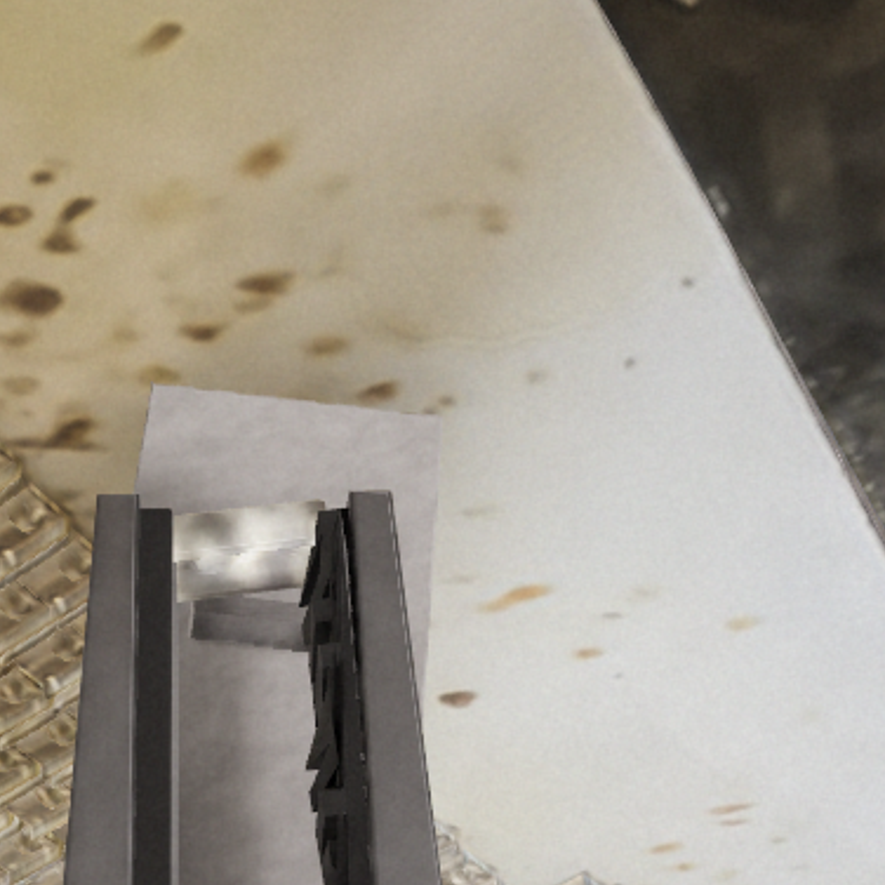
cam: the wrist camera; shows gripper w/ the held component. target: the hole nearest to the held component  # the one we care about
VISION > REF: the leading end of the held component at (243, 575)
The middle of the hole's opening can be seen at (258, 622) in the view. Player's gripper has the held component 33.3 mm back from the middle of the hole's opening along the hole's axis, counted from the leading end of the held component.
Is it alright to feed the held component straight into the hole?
No. Turn the held component 14° clockwise, as seen from its rear end. Move the held component 2.1 mm right and 6.4 mm away from the camera. Then slide it straight in.
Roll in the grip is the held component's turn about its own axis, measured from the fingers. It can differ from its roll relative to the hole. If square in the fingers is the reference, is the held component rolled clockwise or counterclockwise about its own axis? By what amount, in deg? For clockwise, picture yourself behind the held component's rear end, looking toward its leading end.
Counterclockwise, 6°
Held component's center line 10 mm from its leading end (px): (244, 539)
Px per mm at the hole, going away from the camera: 7.5
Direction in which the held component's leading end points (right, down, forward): [-0.02, 0.42, 0.91]
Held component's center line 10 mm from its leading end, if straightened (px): (245, 538)
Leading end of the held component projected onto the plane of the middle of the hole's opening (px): (238, 669)
